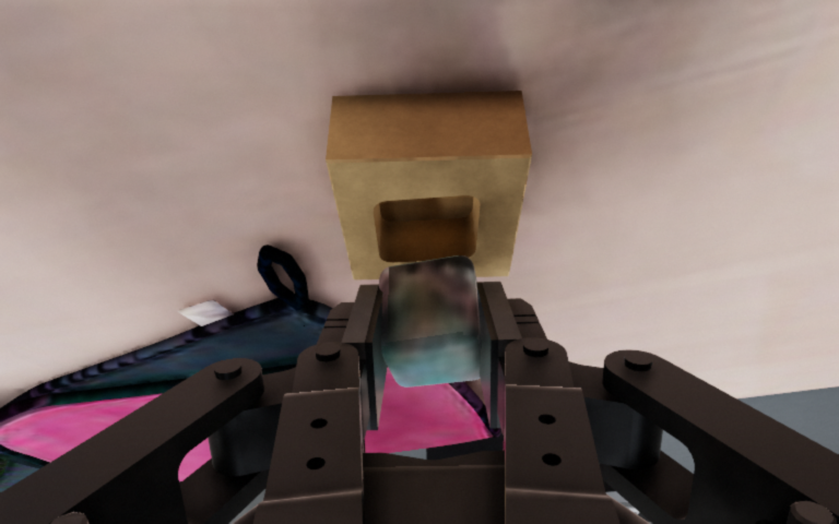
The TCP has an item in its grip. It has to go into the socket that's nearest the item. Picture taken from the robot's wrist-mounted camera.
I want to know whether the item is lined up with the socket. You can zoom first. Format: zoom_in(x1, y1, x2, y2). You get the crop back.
zoom_in(280, 130, 580, 430)
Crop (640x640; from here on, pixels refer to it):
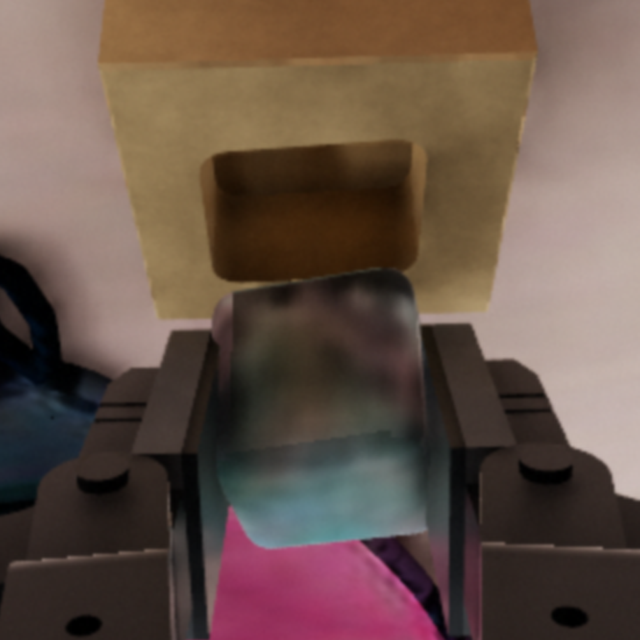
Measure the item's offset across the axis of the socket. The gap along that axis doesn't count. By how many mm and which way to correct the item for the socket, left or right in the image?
1 mm left
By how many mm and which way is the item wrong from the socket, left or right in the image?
1 mm right
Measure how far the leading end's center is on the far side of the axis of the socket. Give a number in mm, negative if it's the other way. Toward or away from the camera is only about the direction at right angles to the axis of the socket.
10
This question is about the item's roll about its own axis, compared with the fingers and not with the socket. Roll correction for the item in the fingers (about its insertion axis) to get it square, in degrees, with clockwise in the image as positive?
9°
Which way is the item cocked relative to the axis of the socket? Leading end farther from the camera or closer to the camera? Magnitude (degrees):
farther, 3°
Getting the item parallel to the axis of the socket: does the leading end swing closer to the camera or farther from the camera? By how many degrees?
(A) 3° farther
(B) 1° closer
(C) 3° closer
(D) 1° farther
C
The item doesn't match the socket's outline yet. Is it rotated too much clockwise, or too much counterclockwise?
It's rotated too much counterclockwise.
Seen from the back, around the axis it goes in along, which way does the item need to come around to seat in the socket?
Clockwise
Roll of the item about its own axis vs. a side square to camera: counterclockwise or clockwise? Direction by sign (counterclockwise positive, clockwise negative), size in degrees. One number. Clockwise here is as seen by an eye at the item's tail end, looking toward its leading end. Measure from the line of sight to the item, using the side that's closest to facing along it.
9
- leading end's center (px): [323, 327]
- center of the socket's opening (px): [313, 217]
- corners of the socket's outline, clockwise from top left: [193, 145], [429, 139], [415, 278], [214, 283]
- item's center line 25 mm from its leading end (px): [327, 500]
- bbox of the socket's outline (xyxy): [193, 139, 429, 283]
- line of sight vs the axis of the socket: 53°
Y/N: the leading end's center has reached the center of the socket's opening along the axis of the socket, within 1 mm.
no
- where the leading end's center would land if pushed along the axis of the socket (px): [322, 263]
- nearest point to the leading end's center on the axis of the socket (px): [314, 283]
